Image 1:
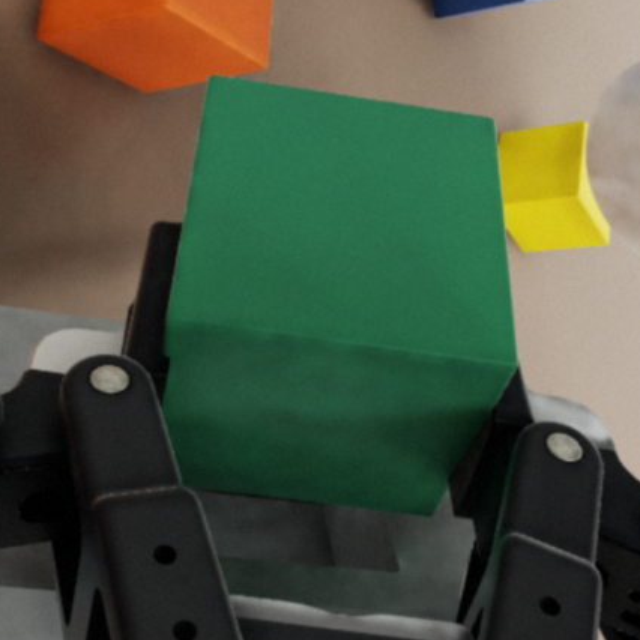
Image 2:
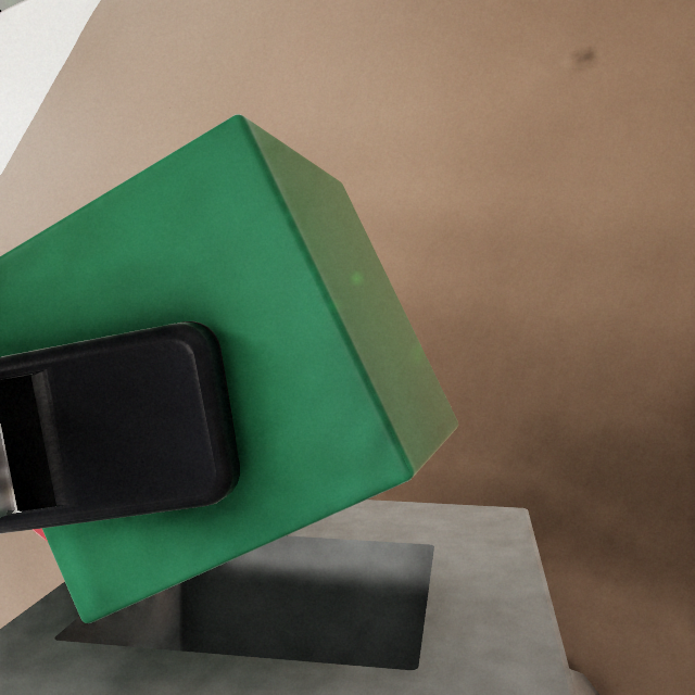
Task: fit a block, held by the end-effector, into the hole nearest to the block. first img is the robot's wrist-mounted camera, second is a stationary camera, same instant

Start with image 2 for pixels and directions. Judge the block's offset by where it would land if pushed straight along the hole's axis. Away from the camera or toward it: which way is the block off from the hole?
toward

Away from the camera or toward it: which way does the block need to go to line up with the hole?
away
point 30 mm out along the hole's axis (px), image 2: [274, 403]

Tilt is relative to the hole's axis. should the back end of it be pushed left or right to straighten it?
right

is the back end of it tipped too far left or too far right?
left
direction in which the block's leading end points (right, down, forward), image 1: [-0.16, 0.69, 0.71]
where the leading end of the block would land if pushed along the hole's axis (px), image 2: [298, 609]
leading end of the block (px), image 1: [300, 374]
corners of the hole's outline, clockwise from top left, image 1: [103, 366], [350, 396], [401, 572], [85, 543]
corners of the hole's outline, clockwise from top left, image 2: [51, 640], [181, 529], [434, 544], [418, 671]
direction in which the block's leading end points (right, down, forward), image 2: [0.43, 0.90, -0.08]
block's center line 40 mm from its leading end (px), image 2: [189, 274]

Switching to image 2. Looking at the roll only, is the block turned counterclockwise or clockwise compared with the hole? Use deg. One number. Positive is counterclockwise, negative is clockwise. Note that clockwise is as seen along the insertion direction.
-5
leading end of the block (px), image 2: [299, 512]

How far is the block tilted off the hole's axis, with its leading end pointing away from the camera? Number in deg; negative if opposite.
-12

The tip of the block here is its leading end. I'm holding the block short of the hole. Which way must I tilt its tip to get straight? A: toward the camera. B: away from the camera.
B
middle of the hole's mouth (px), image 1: [237, 459]
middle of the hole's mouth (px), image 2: [273, 584]
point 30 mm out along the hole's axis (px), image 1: [271, 311]

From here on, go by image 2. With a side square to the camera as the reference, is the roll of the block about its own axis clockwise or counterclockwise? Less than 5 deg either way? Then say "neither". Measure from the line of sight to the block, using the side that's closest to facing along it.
clockwise
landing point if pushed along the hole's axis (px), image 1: [283, 444]
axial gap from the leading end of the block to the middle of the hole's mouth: 0.015 m

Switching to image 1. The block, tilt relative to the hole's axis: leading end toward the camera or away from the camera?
away
